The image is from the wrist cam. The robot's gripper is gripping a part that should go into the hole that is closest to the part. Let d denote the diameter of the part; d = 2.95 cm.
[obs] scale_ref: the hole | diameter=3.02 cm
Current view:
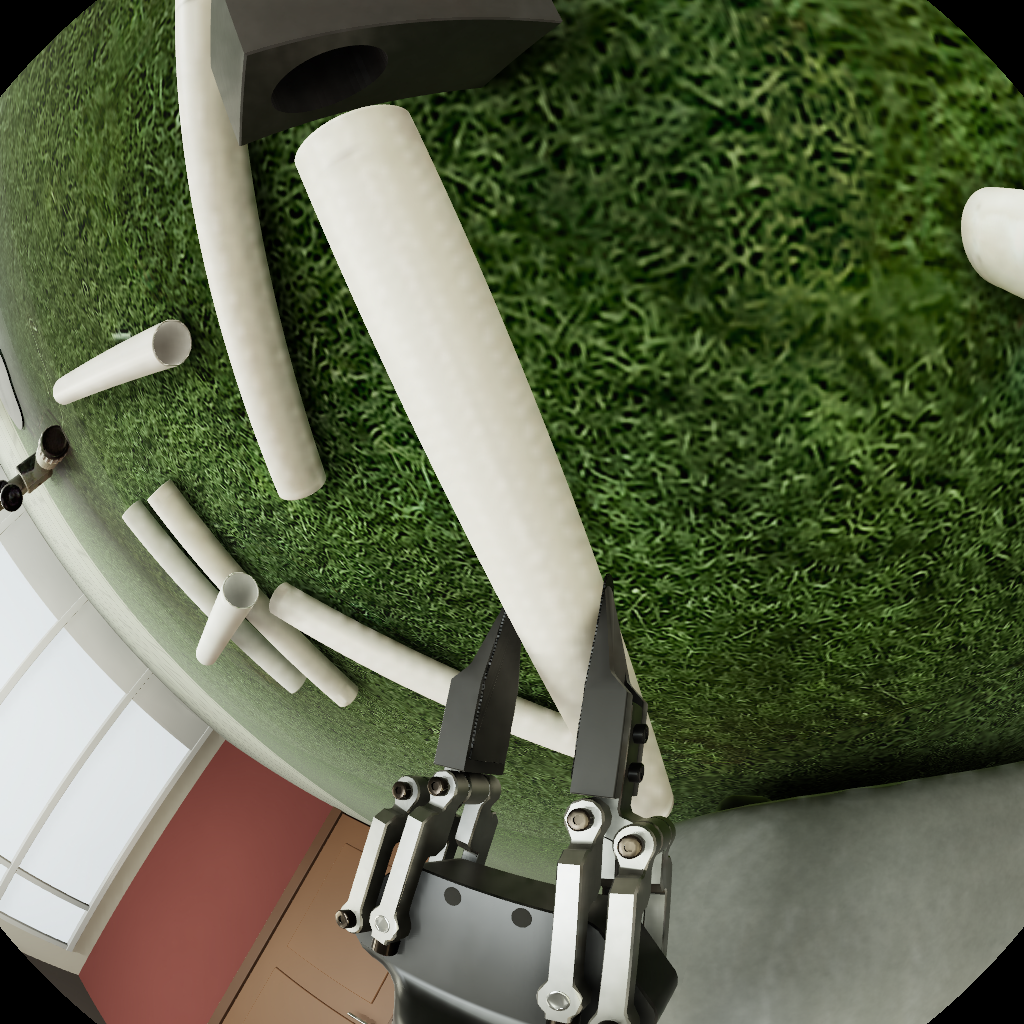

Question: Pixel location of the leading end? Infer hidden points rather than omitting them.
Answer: [352, 139]
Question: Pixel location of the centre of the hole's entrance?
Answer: [329, 80]
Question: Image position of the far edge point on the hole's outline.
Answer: [338, 101]
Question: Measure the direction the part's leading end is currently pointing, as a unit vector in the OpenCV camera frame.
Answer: [-0.37, -0.84, -0.40]
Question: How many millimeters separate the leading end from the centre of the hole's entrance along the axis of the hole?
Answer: 19.9 mm
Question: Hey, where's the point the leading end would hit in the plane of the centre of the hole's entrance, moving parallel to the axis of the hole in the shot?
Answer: [327, 80]
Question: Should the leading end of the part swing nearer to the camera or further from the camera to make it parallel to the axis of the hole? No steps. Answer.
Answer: Nearer
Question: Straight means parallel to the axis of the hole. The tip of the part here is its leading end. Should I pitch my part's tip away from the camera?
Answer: No.
